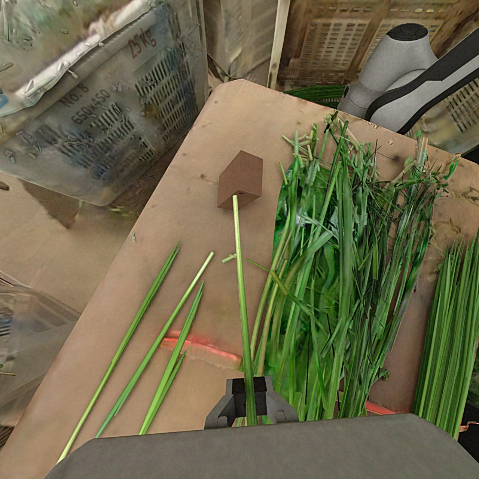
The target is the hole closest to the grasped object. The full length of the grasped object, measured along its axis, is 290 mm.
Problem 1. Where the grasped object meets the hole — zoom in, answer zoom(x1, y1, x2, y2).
zoom(190, 160, 290, 260)
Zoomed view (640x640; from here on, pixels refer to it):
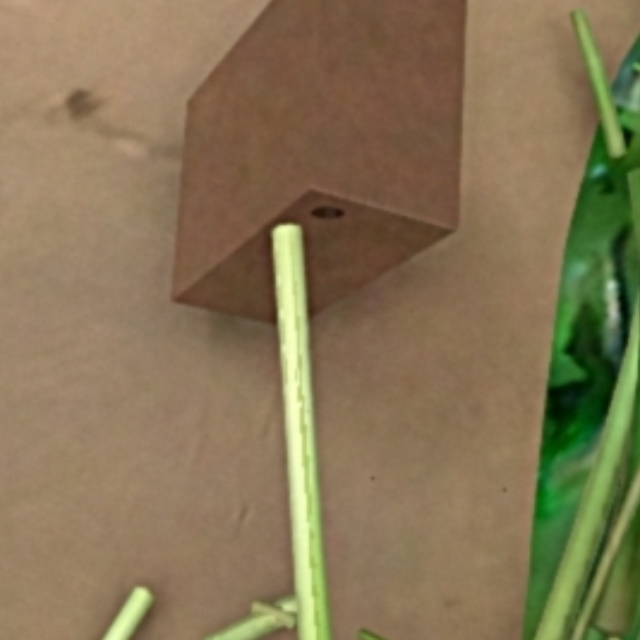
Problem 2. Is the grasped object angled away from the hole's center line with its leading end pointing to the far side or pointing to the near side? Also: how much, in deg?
far side, 5°
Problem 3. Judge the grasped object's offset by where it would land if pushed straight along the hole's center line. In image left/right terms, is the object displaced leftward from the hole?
Yes
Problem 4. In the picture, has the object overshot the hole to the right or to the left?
It has overshot to the left.
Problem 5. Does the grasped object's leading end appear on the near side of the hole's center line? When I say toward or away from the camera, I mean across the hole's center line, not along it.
yes
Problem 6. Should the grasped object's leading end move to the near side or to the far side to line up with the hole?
far side
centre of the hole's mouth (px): (327, 213)
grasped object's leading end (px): (286, 225)
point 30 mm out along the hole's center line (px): (318, 378)
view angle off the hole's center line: 65°
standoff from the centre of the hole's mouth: 5.1 mm
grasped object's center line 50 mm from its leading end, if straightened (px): (267, 517)
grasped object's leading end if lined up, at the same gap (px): (326, 240)
